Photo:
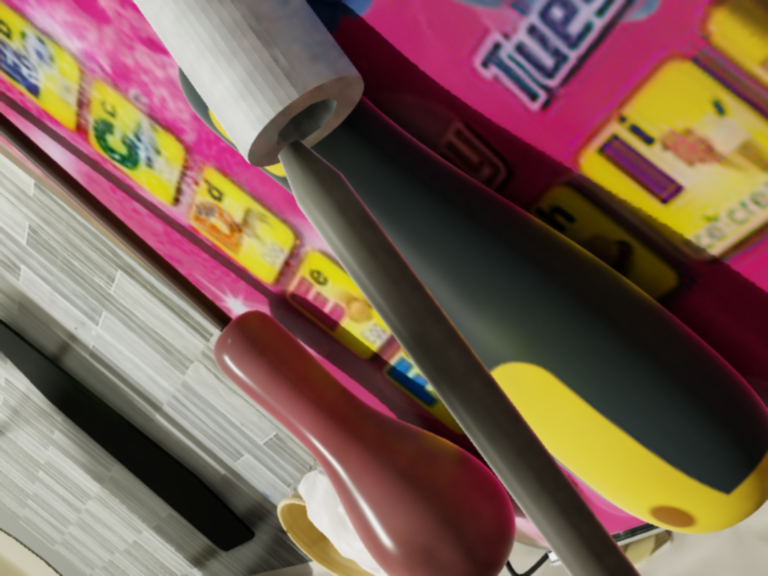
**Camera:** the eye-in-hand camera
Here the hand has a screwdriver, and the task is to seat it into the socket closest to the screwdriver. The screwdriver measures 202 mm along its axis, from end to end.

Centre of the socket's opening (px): [306, 122]
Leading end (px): [289, 148]
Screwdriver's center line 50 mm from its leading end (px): [545, 495]
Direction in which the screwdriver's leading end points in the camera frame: [-0.59, -0.80, 0.07]
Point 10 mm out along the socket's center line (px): [355, 190]
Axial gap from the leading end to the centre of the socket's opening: 1.0 mm
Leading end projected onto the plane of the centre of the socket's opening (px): [284, 141]
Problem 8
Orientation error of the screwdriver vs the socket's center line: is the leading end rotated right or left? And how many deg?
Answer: Left, 1°
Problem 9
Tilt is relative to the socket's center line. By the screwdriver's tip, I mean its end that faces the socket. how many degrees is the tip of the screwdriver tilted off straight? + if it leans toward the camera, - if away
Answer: +4°
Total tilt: 4°
